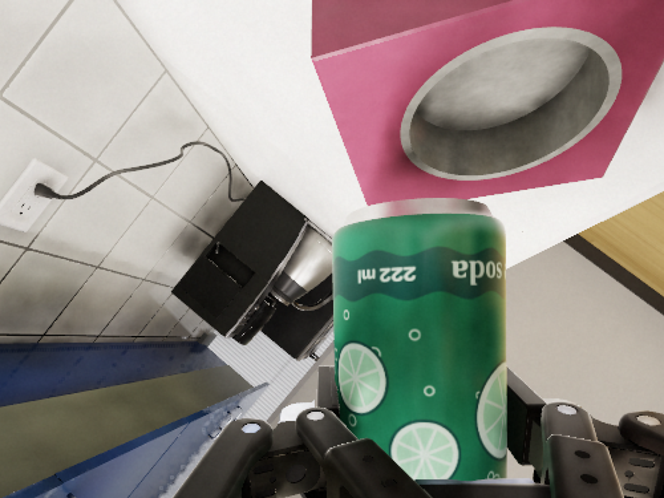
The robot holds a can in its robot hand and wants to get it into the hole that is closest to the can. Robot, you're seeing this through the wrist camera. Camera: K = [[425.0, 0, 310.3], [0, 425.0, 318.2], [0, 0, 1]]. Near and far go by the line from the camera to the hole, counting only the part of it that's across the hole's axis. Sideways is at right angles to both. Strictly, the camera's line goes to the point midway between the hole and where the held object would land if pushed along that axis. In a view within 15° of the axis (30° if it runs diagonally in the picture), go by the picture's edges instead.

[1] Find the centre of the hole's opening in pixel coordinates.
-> (501, 120)
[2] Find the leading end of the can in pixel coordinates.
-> (414, 214)
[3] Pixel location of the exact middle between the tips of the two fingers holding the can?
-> (405, 382)
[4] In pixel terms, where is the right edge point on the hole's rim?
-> (606, 95)
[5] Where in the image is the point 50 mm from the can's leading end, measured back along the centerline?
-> (416, 355)
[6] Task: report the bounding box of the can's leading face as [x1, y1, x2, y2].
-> [345, 196, 489, 226]
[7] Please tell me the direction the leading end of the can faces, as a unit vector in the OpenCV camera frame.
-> [-0.02, -1.00, -0.03]
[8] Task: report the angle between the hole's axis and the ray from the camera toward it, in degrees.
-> 52°
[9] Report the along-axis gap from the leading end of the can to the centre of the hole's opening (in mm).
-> 28.9 mm
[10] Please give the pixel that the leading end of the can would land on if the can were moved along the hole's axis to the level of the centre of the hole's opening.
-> (409, 145)
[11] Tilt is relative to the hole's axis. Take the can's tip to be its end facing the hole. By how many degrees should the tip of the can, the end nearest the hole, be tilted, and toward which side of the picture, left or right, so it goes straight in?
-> 5° to the left
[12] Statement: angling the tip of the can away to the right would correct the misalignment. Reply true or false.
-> false
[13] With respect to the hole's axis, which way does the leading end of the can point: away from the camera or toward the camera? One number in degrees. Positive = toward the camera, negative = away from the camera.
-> 18
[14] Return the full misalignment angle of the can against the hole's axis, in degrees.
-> 19°
